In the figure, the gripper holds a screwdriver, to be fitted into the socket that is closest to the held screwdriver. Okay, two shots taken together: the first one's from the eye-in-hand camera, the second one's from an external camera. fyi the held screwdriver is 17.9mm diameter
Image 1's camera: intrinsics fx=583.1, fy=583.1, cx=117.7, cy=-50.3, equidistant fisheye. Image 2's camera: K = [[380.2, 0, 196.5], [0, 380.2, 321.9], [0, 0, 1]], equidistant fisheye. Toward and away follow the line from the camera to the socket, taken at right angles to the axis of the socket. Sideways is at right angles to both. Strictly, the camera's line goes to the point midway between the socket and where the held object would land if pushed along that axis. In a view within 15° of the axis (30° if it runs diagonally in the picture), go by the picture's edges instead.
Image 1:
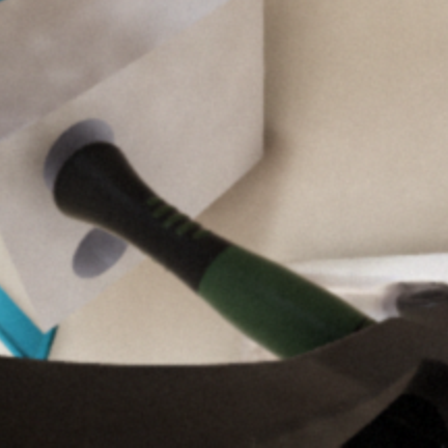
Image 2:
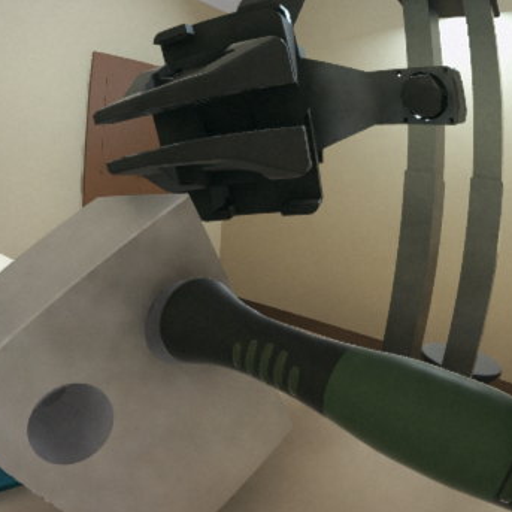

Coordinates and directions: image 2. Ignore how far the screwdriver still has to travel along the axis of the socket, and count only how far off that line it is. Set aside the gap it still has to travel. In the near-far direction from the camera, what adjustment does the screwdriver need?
Move it farther from the camera.
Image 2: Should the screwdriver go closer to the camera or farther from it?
Farther
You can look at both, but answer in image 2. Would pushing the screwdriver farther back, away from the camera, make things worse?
No
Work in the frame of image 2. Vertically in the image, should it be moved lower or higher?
Lower
